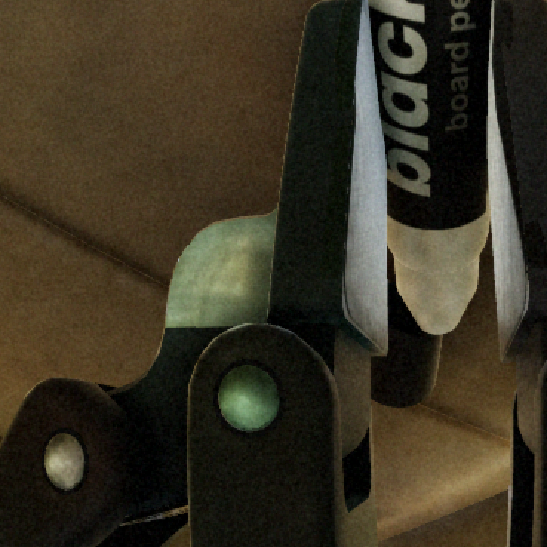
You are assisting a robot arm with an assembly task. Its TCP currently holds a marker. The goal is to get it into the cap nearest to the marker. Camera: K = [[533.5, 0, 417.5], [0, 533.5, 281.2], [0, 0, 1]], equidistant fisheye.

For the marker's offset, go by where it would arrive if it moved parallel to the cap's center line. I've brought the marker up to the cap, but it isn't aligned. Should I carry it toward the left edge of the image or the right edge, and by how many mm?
The left edge, 6.0 mm
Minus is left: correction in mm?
-6.0 mm
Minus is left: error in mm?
6.0 mm
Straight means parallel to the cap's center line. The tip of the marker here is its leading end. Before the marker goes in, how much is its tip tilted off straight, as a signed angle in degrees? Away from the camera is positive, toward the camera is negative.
+3°
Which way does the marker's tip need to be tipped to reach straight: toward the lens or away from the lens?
Toward the lens, by 3°.
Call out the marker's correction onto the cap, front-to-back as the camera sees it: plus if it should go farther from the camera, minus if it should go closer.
+5.5 mm
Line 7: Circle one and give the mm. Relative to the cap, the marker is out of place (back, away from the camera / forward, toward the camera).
Forward, toward the camera, 5.5 mm
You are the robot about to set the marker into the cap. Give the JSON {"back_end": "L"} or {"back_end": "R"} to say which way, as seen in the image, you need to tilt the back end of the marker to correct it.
{"back_end": "R"}
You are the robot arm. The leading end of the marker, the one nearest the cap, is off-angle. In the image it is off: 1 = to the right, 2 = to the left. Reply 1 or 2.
1
